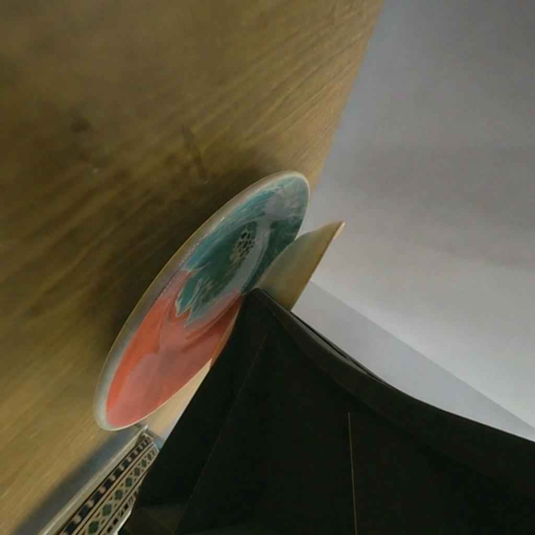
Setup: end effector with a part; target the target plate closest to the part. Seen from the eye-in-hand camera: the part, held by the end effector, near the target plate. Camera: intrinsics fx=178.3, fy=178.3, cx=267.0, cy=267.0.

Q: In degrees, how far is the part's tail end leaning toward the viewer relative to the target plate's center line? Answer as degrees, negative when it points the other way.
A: -0.2
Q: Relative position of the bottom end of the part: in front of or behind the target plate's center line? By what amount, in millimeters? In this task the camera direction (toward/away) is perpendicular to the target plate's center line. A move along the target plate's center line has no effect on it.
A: Unclear from this view: somewhere between 14.0 mm behind and 32.0 mm behind. A closer look or another angle would help.
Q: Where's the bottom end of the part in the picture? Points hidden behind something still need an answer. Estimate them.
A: (260, 295)
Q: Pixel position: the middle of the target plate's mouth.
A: (242, 294)
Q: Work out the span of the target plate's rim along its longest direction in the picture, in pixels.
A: 296 px
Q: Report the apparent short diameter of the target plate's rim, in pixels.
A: 78 px
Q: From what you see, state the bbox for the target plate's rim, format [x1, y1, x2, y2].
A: [112, 180, 306, 415]
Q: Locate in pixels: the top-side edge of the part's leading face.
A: (297, 245)
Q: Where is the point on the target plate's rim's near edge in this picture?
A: (186, 263)
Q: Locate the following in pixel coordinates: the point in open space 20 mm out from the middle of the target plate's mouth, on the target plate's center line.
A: (260, 307)
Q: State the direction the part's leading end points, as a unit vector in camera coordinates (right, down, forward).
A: [-0.81, -0.55, 0.19]
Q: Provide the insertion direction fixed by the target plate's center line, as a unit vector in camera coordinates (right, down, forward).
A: [-0.81, -0.55, 0.19]
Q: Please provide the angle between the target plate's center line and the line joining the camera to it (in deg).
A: 77.5°
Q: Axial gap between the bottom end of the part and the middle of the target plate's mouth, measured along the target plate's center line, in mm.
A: 11.2 mm
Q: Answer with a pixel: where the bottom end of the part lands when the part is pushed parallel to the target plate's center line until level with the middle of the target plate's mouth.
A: (252, 289)
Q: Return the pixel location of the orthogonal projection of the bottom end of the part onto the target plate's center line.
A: (252, 301)
